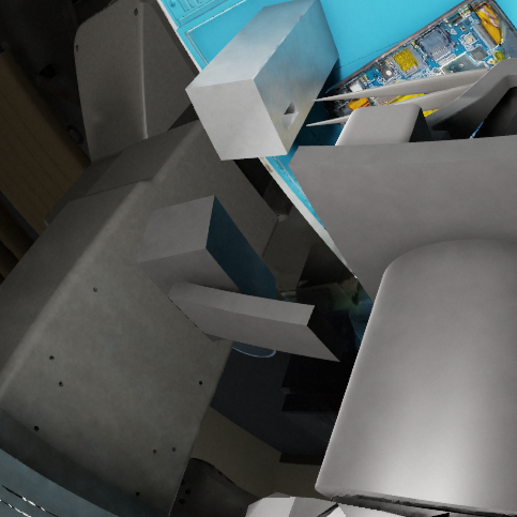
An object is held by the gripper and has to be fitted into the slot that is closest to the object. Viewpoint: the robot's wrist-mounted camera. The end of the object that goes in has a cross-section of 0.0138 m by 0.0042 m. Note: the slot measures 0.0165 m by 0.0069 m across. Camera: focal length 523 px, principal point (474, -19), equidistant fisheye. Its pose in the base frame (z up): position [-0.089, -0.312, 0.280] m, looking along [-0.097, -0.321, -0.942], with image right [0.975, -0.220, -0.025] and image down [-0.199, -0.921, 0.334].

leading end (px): (309, 113)
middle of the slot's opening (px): (290, 115)
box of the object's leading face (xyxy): [306, 100, 312, 126]
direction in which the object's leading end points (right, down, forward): [-0.98, 0.21, 0.07]
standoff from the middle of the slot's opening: 11 mm
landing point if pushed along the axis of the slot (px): (285, 116)
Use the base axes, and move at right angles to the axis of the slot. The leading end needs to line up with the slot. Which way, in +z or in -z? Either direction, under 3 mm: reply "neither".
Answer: -z
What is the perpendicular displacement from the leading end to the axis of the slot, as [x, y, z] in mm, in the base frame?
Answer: [0.0, -2.3, -3.9]
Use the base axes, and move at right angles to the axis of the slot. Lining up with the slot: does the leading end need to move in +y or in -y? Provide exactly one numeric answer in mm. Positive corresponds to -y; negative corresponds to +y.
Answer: 2
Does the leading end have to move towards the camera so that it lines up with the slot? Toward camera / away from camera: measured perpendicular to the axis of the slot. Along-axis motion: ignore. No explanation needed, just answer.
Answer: no
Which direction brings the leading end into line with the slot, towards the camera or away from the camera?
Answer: away
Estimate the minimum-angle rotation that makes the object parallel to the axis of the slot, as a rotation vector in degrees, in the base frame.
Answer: [0, -1, 0]
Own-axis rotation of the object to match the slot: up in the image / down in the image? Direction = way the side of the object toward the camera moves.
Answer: up
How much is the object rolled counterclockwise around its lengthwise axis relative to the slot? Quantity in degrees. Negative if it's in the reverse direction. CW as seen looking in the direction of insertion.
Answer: 17
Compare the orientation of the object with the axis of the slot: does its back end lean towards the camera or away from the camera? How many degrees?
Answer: away, 1 deg
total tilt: 1 deg
